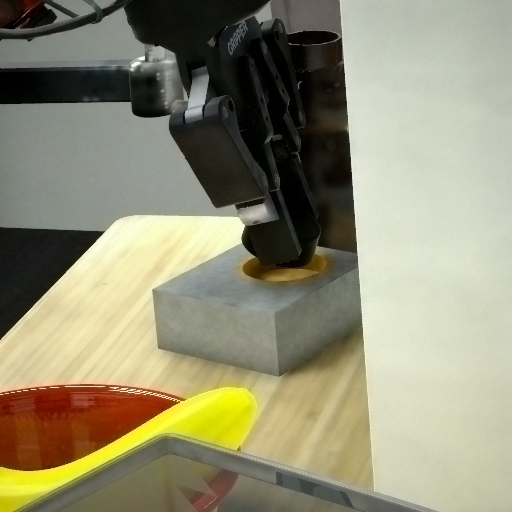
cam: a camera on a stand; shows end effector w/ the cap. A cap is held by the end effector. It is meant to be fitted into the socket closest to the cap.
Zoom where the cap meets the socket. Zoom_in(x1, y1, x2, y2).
zoom_in(190, 150, 340, 300)
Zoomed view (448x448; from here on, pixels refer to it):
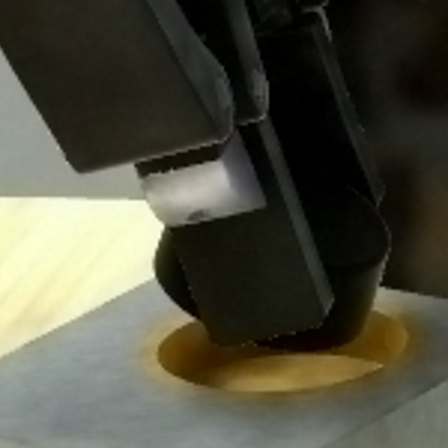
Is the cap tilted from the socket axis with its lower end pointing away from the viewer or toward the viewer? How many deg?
away, 11 deg
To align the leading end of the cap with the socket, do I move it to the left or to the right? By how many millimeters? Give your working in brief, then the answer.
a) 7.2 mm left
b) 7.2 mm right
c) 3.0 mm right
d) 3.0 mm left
Lower end at (260, 290), socket at (281, 345)
Gap along the axis ≈ 10.5 mm
Pushed straight in, it lands at (264, 346)
Its miss has a component of 17.4 px to the left
Scale that way ≈ 5.72 px/mm
Offset = 17.4 / 5.72 = 3.0 mm
Final answer: c
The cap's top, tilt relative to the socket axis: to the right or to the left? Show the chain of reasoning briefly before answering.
Lower end at (260, 290)
10 mm back along its center line: (275, 242)
If it were straight, that would be at (256, 236)
The difference has a component of 19.1 px to the right
At about 5.77 px/mm, that's 19.1 / 5.77 = 3.3 mm
Its top leans asin(3.3 / 10) = 19° that way, so its lower end points to the left
Final answer: right
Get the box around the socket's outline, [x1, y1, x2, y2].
[157, 301, 406, 391]
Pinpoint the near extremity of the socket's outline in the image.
(285, 390)
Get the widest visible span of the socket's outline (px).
251 px
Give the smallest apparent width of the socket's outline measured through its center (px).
87 px
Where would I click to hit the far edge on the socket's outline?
(278, 302)
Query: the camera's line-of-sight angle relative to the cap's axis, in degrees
61 deg
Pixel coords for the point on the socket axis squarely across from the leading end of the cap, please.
(277, 289)
